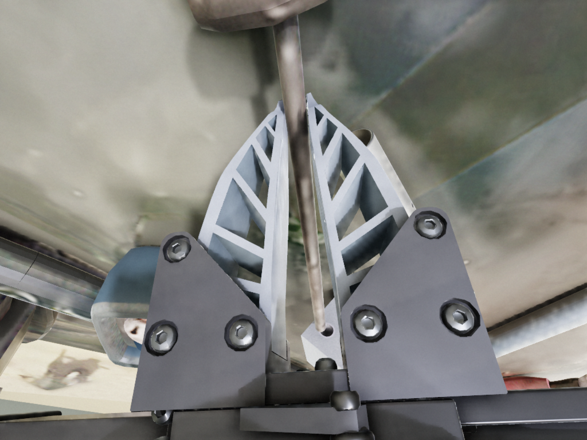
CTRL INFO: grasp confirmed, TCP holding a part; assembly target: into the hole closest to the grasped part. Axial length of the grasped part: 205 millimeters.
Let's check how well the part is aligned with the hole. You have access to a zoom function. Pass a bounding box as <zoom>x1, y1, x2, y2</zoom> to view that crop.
<zoom>270, 280, 370, 380</zoom>
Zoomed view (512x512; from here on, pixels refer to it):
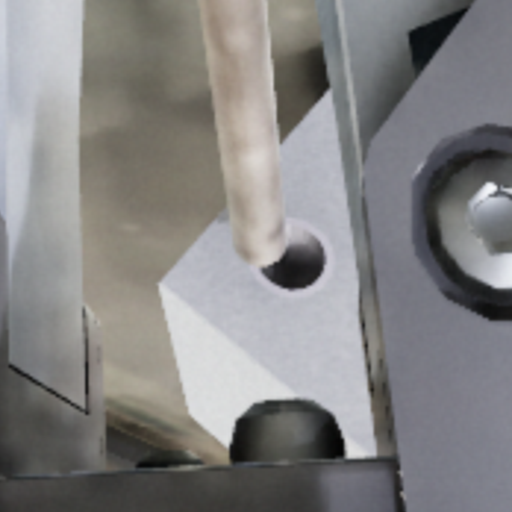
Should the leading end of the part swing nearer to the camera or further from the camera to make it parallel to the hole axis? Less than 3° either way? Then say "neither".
neither
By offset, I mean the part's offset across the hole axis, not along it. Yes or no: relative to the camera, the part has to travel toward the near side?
No
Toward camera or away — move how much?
2 mm away from the camera.
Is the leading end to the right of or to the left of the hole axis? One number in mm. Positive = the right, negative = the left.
-4
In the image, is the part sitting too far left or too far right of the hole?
Left
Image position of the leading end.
(260, 242)
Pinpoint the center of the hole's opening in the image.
(291, 257)
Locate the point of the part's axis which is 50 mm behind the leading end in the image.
(229, 30)
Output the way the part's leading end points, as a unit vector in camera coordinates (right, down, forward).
[0.13, 0.71, 0.69]
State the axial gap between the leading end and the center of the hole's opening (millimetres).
9 mm
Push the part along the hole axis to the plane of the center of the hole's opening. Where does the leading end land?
(264, 271)
